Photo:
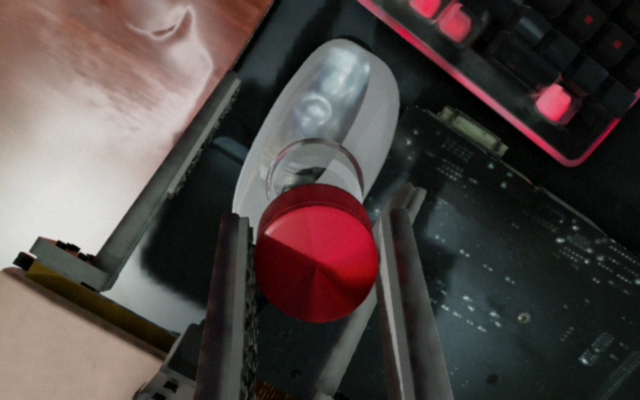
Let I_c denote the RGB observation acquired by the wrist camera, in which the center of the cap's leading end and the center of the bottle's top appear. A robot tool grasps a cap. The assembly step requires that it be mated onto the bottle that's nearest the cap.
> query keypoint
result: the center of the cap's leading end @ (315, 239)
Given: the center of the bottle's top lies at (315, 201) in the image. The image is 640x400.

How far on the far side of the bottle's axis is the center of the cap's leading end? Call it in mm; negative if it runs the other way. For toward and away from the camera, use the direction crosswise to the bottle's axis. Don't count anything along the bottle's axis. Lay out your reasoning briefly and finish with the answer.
Leading end at (315, 239), bottle at (315, 201)
Gap along the axis ≈ 6.8 mm
Pushed straight on, it lands at (315, 231)
Its miss has a component of 29.9 px further from the camera
Scale that way ≈ 3.59 px/mm
Offset = 29.9 / 3.59 = 8.3 mm
Answer: 8.3
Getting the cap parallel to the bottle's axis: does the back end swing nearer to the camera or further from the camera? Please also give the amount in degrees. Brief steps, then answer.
If it were straight, the cap would be seen about 18° from end-on
It's seen about 21° from end-on
Its back end leans 21 - 18 = 3° further from the camera, so its leading end points nearer to the camera
Answer: nearer, 3 degrees
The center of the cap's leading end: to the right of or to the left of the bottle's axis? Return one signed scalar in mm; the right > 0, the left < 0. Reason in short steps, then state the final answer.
Leading end at (315, 239), bottle at (315, 201)
Gap along the axis ≈ 6.8 mm
Pushed straight on, it lands at (315, 231)
Its miss has a component of 1.3 px to the left
Scale that way ≈ 3.73 px/mm
Offset = 1.3 / 3.73 = 0.3 mm
Answer: -0.3
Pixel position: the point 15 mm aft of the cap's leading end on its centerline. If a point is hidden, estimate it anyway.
(316, 261)
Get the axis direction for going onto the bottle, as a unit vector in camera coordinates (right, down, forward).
[-0.01, -0.25, 0.97]
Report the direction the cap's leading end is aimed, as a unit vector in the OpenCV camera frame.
[-0.02, -0.30, 0.95]
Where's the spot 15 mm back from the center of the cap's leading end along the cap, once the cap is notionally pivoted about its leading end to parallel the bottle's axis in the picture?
(316, 258)
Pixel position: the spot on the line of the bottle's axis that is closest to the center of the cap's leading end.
(315, 208)
